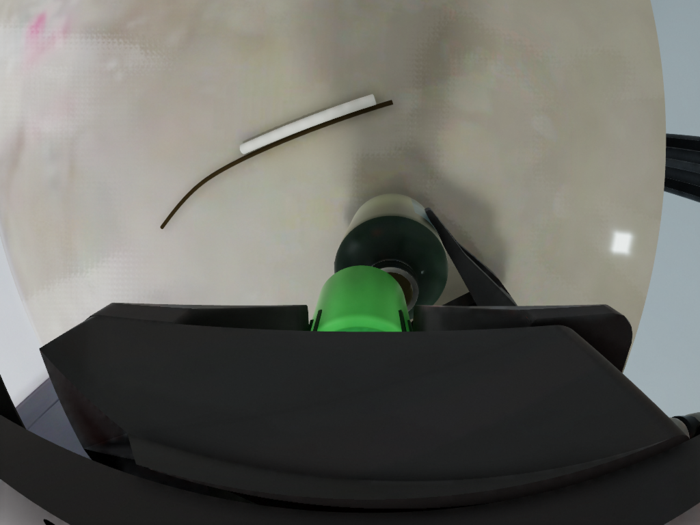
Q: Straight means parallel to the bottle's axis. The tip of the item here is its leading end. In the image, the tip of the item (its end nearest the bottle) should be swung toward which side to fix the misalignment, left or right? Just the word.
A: right

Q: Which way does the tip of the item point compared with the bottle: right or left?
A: Left

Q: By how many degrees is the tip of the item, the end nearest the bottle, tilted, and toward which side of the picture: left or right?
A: 5° to the left

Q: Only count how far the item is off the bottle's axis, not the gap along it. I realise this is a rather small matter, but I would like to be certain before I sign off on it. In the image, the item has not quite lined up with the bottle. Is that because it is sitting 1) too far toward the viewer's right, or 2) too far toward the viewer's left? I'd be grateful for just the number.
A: 2

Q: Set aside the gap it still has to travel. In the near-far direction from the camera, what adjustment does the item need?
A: Move it nearer the camera.
